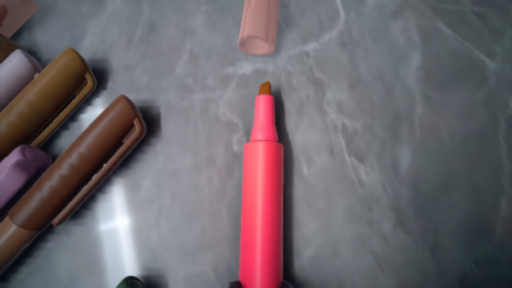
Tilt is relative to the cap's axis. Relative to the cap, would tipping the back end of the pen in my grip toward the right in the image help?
No
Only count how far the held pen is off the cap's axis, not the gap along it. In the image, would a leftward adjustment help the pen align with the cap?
Yes
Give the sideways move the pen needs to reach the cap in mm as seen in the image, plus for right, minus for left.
-6 mm
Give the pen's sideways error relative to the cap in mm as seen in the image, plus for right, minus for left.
+6 mm
